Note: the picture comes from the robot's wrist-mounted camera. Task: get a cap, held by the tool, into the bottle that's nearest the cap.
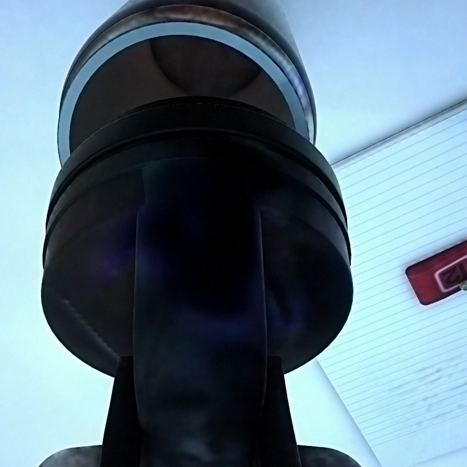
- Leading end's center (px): (197, 203)
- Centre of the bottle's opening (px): (183, 153)
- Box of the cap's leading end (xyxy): [69, 96, 323, 283]
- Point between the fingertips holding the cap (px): (198, 387)
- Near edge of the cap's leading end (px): (225, 98)
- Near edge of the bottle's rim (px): (204, 36)
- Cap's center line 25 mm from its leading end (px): (198, 272)
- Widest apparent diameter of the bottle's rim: 230 px
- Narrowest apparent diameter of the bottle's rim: 216 px
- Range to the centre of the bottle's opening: 20.0 cm
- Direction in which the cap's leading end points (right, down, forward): [-0.03, -0.74, 0.67]
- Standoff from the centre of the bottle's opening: 25.7 mm
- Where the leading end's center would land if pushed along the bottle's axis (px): (202, 169)
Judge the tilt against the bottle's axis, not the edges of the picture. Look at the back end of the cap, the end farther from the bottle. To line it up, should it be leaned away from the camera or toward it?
Toward it
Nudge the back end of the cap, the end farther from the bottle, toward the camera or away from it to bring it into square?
Toward the camera
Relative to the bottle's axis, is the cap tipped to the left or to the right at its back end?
Right
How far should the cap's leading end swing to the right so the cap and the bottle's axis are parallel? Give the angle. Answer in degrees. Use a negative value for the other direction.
7
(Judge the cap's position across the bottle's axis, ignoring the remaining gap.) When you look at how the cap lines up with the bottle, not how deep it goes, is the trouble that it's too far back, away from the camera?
Yes
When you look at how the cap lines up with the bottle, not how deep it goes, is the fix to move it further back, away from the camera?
No
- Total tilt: 19°
